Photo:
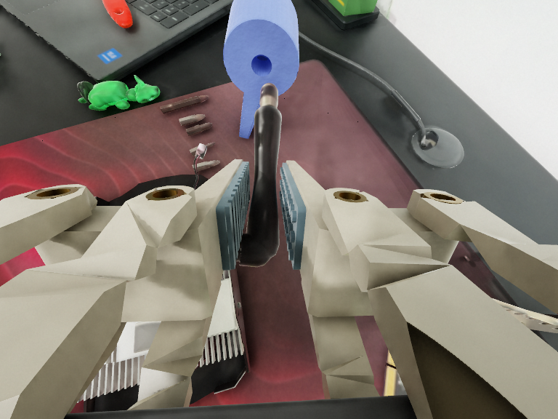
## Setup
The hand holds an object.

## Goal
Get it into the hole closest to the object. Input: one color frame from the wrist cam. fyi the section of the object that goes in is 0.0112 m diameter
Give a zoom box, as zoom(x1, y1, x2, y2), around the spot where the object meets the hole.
zoom(190, 10, 330, 150)
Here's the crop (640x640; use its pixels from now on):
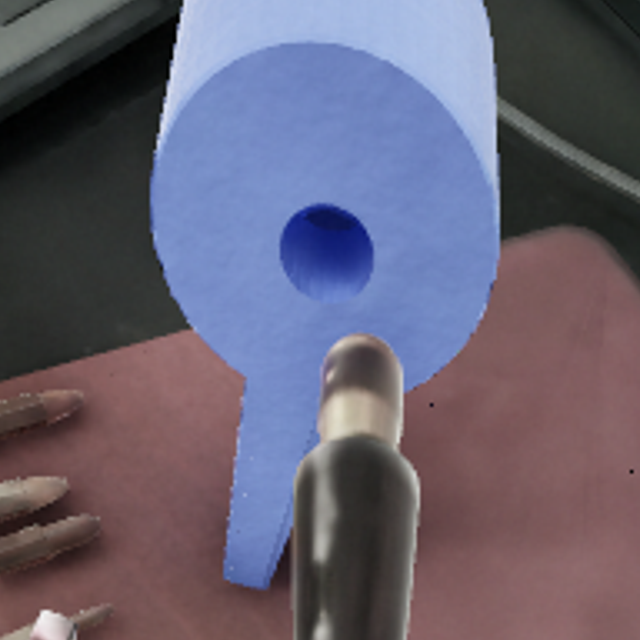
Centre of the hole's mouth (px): [327, 256]
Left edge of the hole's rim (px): [279, 249]
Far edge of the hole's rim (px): [325, 303]
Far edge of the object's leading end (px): [360, 399]
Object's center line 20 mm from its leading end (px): [356, 471]
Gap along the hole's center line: 24.3 mm
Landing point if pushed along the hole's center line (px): [368, 247]
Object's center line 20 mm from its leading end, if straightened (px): [357, 474]
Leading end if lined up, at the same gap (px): [319, 372]

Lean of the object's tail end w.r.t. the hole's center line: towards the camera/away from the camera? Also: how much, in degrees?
1° towards

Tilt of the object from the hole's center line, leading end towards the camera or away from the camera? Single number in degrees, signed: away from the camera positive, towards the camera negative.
1

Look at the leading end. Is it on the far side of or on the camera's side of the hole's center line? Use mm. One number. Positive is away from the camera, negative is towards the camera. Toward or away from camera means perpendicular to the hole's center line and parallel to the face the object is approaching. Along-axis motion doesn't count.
-2.0

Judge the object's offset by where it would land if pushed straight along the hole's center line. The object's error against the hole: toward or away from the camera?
Toward

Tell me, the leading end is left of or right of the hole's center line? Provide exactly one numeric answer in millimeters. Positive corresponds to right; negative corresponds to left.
6.0

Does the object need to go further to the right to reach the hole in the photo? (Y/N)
N
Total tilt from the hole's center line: 2°
